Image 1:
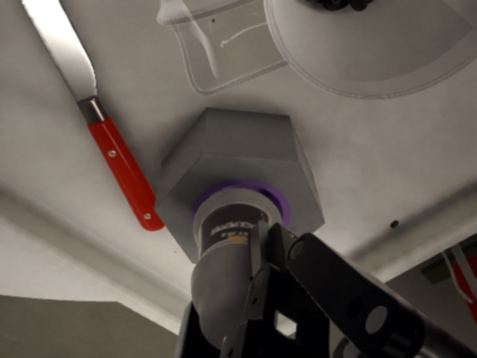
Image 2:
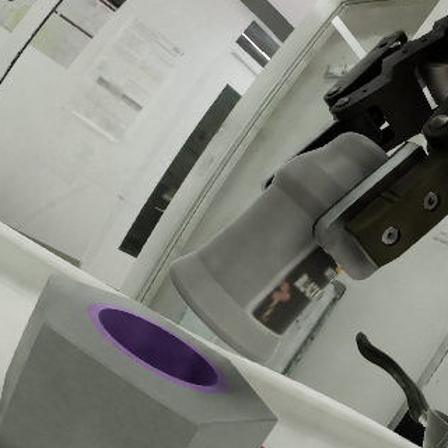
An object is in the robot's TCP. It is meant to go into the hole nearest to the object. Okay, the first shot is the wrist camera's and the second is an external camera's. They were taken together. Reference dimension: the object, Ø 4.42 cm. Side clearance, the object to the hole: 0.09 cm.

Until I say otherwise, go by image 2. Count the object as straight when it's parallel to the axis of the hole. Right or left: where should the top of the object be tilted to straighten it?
left

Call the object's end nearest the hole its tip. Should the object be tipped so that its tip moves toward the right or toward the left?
Its tip should move toward the right.

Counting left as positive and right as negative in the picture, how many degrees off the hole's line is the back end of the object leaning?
-12.7°

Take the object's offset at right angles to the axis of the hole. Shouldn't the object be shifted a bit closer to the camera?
No

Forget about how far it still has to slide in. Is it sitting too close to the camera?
Yes

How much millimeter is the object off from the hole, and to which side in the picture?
11 mm to the right

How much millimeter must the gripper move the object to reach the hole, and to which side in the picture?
11 mm to the left

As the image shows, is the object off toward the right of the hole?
Yes

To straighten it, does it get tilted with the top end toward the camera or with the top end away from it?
Top away
